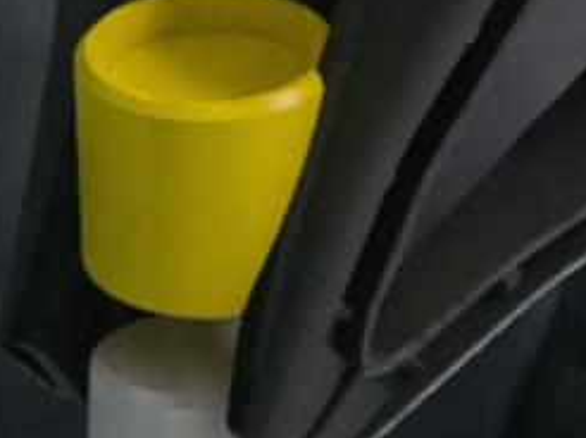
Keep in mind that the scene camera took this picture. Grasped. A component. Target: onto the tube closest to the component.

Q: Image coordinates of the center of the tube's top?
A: (191, 353)
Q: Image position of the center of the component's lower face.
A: (215, 249)
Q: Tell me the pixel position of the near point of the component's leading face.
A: (213, 318)
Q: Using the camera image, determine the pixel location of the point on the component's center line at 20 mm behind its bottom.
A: (210, 68)
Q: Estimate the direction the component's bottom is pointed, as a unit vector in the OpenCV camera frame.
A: [0.00, 0.88, 0.48]
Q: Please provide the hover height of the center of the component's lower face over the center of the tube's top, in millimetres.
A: 10 mm
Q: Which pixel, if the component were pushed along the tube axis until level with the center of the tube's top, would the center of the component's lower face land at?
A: (212, 344)
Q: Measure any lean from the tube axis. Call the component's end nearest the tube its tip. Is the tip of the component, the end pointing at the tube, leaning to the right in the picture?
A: Yes
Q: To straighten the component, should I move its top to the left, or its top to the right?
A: Top to the right
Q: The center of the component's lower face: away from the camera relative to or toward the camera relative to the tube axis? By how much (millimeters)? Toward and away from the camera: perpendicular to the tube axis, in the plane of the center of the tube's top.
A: Away, 2 mm
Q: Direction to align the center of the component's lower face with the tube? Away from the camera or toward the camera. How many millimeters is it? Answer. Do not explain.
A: Toward, 2 mm
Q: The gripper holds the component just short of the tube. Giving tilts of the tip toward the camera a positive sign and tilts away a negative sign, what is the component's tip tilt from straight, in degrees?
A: -5°
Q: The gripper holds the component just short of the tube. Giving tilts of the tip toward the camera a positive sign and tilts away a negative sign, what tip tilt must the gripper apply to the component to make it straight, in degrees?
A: +5°
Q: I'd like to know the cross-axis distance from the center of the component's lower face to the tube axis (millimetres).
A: 3 mm
